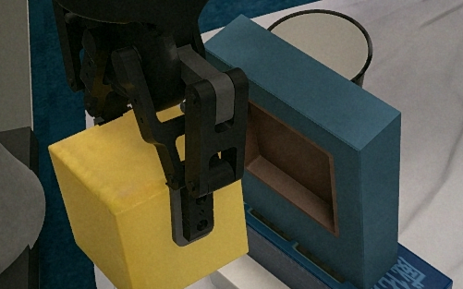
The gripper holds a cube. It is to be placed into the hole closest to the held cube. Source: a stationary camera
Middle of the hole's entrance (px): (282, 162)
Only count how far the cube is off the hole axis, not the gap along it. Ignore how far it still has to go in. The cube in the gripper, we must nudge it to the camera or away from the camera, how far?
Away from the camera, 7.5 mm.
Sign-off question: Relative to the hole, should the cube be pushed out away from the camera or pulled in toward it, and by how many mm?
Out away from the camera, 7.5 mm
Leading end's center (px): (207, 172)
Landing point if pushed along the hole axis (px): (259, 127)
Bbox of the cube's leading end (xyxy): [163, 93, 250, 252]
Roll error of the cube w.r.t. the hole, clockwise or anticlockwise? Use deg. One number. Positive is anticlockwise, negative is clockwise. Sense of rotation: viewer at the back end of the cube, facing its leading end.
+9
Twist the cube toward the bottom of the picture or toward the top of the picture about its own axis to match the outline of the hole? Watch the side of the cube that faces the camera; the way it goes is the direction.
Down
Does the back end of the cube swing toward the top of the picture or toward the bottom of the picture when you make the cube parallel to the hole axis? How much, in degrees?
12° down
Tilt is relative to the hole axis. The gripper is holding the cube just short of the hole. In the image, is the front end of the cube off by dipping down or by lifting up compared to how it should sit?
down
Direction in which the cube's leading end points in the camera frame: [0.79, -0.43, 0.44]
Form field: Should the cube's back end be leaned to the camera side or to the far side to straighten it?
The back end should be leaned 5° to the far side.
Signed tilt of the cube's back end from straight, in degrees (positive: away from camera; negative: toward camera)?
-5°
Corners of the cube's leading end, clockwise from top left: (163, 93), (239, 151), (250, 252), (180, 190)
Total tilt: 13°
